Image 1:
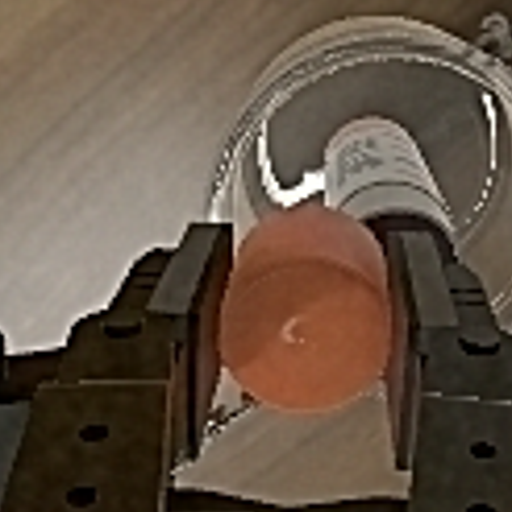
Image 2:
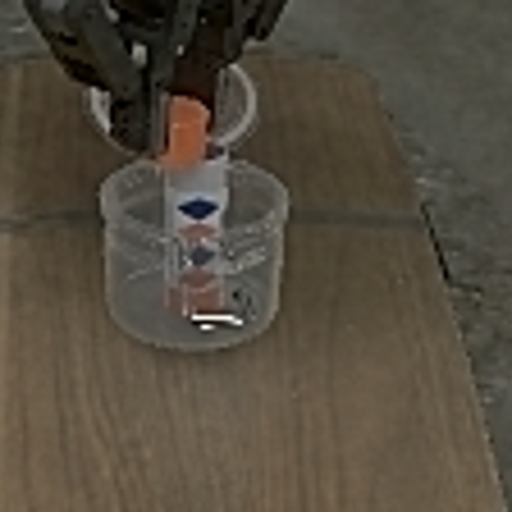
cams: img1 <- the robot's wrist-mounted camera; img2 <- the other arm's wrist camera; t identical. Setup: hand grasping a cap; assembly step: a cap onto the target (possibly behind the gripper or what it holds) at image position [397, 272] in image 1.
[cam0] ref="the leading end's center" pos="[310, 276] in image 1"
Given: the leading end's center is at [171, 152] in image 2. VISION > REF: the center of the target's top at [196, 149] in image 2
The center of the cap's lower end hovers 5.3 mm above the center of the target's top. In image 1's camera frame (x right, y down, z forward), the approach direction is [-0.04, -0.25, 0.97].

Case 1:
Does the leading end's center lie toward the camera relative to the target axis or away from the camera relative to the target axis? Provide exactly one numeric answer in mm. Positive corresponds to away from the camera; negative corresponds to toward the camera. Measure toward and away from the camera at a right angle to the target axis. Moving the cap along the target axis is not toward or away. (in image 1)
-2.7

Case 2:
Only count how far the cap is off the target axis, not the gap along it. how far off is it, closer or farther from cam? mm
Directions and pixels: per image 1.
closer, 2.7 mm

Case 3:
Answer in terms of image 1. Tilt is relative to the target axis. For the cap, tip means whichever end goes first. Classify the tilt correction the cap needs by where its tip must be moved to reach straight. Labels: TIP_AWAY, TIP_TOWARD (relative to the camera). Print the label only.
TIP_AWAY

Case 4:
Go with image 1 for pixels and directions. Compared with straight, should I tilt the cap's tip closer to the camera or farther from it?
Farther from the camera.
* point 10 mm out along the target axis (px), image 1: [401, 291]
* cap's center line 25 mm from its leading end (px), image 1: [304, 340]
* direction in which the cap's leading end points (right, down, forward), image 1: [-0.02, -0.32, 0.95]
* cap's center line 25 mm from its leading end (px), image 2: [173, 108]
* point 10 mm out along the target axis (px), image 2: [196, 132]
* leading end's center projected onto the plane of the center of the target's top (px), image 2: [171, 161]
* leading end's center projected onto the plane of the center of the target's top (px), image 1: [310, 267]

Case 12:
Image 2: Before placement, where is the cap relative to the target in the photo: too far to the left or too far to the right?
It's too far to the left.

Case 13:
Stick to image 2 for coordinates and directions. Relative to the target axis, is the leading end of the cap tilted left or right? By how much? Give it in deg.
left, 3°
